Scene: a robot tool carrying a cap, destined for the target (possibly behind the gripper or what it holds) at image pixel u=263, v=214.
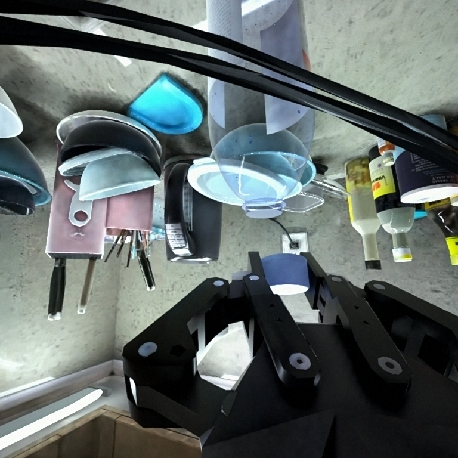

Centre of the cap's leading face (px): x=282, y=261
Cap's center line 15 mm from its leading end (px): x=284, y=284
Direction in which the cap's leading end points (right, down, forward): [0.02, -0.89, 0.45]
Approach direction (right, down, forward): [-0.01, -0.98, 0.21]
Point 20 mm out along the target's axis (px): x=265, y=242
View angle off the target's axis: 74.6°
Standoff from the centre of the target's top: 33.5 mm
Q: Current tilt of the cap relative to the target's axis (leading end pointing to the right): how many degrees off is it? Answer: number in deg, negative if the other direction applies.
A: -0.7
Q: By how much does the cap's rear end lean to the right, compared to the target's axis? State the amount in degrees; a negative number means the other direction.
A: 0.7
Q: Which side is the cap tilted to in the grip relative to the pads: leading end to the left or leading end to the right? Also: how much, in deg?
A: Left, 0.2°
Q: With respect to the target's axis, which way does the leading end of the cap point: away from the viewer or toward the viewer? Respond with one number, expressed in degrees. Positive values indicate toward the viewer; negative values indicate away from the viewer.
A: -14.7
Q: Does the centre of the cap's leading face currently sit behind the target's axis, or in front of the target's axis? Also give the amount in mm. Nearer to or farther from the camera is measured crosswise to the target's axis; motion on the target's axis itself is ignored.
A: Can't tell exactly from this view: probably between 7.0 mm in front and 4.0 mm behind. I'd look again from closer, or from another side.
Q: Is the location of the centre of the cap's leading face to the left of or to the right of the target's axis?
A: Right
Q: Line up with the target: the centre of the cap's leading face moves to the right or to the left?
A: Left
